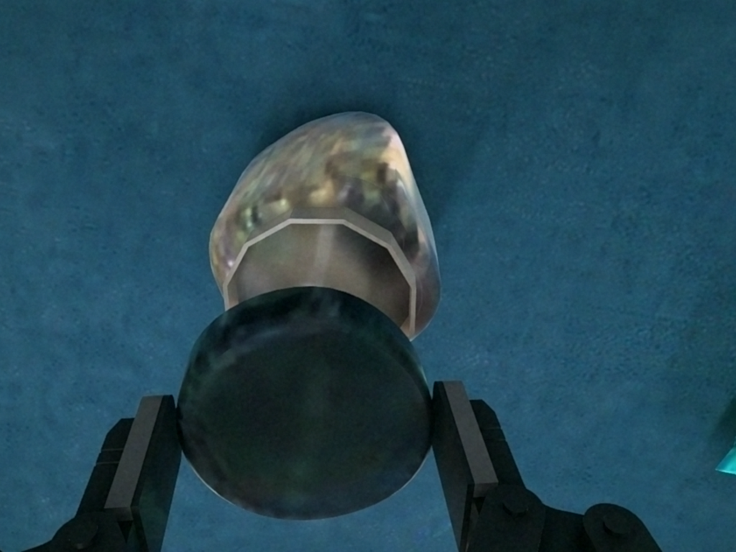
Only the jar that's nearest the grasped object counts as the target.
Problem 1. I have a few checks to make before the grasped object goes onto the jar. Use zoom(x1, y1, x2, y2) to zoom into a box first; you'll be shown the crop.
zoom(90, 112, 530, 552)
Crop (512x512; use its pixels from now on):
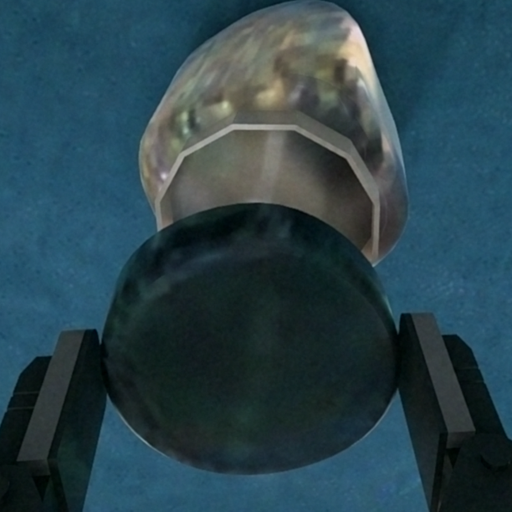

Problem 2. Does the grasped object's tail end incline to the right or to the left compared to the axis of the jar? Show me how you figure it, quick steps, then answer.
Leading end at (254, 328)
10 mm back along its center line: (255, 358)
If it were straight, that would be at (249, 355)
The difference has a component of 6.3 px to the right
At about 4.54 px/mm, that's 6.3 / 4.54 = 1.4 mm
Its tail end leans asin(1.4 / 10) = 8° that way, so its leading end points to the left
So: right

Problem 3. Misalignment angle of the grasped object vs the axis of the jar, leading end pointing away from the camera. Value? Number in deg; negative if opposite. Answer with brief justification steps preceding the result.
If it were straight, the grasped object would be seen about 37° from end-on
It's seen about 39° from end-on
Its tail end leans 39 - 37 = 2° further from the camera, so its leading end points nearer to the camera
So: -2

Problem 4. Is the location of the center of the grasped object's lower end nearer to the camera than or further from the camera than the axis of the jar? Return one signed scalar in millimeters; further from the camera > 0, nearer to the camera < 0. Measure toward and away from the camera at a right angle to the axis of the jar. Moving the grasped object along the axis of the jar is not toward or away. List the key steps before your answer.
Leading end at (254, 328), jar at (267, 229)
Gap along the axis ≈ 32.4 mm
Pushed straight on, it lands at (268, 258)
Its miss has a component of 27.8 px further from the camera
Scale that way ≈ 3.21 px/mm
Offset = 27.8 / 3.21 = 8.7 mm
So: 8.7

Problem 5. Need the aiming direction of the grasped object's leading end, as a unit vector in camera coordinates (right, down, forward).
[-0.10, -0.48, 0.87]
